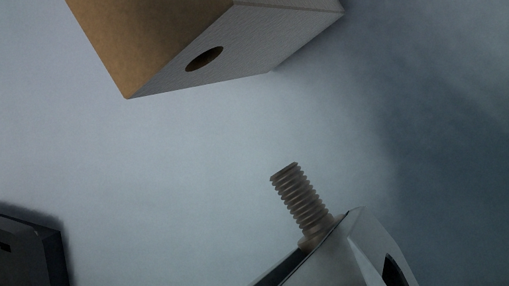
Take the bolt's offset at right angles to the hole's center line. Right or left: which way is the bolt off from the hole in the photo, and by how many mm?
Right, 1.7 mm
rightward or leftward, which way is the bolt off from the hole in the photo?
rightward
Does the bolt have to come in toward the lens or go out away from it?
in
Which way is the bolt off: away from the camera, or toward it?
away
